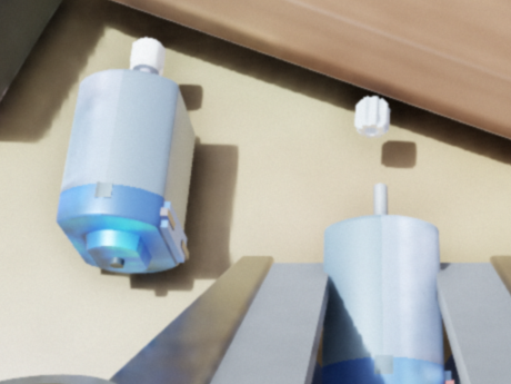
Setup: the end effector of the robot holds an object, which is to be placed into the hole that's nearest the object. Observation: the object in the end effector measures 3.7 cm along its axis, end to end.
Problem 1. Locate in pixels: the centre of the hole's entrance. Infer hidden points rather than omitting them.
[371, 131]
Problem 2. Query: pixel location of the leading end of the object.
[380, 185]
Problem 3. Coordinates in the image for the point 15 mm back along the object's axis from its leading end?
[381, 284]
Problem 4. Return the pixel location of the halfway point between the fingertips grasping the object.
[382, 337]
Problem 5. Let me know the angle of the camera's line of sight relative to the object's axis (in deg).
58
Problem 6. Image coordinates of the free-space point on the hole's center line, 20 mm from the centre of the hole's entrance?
[363, 250]
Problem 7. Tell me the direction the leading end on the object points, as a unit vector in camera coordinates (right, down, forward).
[-0.01, -0.92, 0.40]
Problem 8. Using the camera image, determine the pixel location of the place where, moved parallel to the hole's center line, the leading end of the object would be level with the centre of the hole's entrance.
[385, 98]
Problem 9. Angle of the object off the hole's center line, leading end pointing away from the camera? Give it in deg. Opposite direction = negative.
2
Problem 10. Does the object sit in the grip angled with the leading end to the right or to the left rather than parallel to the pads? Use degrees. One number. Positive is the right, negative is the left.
0
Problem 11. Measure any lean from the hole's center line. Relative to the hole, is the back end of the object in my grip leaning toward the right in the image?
Yes
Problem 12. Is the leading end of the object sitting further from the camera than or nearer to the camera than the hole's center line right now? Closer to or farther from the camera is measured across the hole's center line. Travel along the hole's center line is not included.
nearer
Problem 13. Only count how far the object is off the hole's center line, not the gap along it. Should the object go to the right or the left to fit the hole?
It should go to the left.
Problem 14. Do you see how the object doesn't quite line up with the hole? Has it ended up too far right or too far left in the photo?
It's ended up too far right.
